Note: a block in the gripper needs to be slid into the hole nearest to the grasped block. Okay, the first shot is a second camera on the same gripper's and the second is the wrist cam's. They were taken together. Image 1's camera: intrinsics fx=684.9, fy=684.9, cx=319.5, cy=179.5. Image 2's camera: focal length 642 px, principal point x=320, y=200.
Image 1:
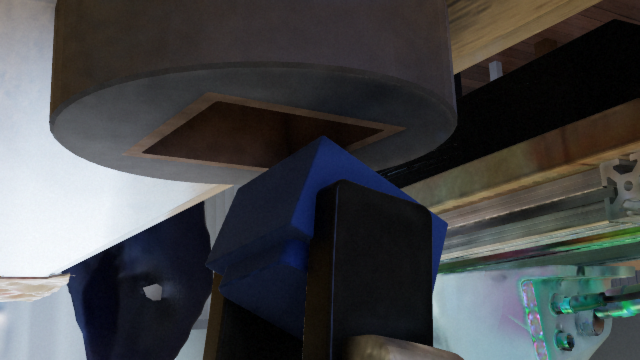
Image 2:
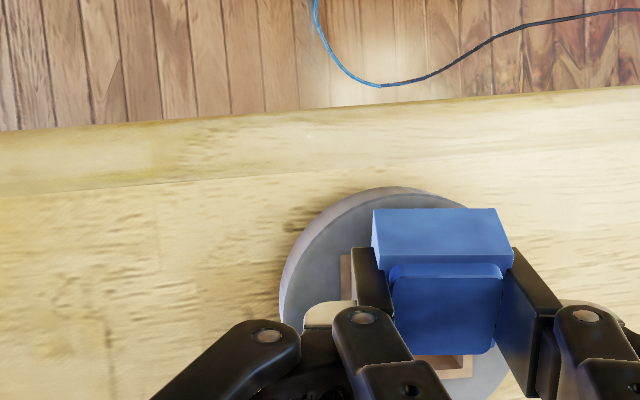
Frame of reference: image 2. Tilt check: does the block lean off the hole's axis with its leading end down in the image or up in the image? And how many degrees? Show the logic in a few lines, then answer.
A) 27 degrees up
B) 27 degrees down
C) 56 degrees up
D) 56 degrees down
Leading end at x=428, y=255
20 mm back along its center line: x=441, y=307
If it were straight, that would be at x=452, y=272
The difference has a component of 36.9 px down in the image
At about 4.0 px/mm, that's 36.9 / 4.0 = 9.2 mm
Its back end leans asin(9.2 / 20) = 27° that way, so its leading end points up in the image
So: A

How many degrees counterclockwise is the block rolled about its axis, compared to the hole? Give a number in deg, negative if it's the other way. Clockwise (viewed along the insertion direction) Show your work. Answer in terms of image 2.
Across its leading end, its midline runs from x=370, y=256 to x=486, y=255
Matched to the hole, that would run from x=370, y=255 to x=486, y=255
So it's rolled about 0°
So: 0

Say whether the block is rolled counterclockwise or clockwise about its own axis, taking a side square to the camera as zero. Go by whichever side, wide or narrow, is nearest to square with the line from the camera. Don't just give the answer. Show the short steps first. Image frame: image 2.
Across its leading end, its midline runs from x=370, y=256 to x=486, y=255
Square to the camera, that would run from x=372, y=268 to x=487, y=242
So it's rolled about 16° clockwise
So: clockwise

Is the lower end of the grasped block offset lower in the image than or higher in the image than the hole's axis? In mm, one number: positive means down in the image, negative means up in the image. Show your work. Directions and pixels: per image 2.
Leading end at x=428, y=255, hole at x=407, y=317
Gap along the axis ≈ 9.7 mm
Pushed straight in, it lands at x=419, y=248
Its miss has a component of 68.4 px up in the image
Scale that way ≈ 3.38 px/mm
Offset = 68.4 / 3.38 = 20.2 mm
So: -20.2

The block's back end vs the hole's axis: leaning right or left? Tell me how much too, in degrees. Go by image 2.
5 degrees left
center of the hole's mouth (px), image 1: x=259, y=142
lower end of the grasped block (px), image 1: x=338, y=205
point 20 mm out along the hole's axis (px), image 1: x=261, y=249
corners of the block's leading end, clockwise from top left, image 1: x=237, y=188, x=323, y=133, x=449, y=223, x=350, y=260
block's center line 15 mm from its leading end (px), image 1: x=317, y=268
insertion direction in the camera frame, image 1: [-0.04, -0.97, 0.23]
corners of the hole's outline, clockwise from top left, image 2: x=350, y=264, x=463, y=258, x=463, y=368, x=352, y=376
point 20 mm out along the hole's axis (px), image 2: x=427, y=340
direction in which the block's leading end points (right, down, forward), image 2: [-0.01, -0.56, 0.83]
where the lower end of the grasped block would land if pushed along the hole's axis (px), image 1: x=336, y=158
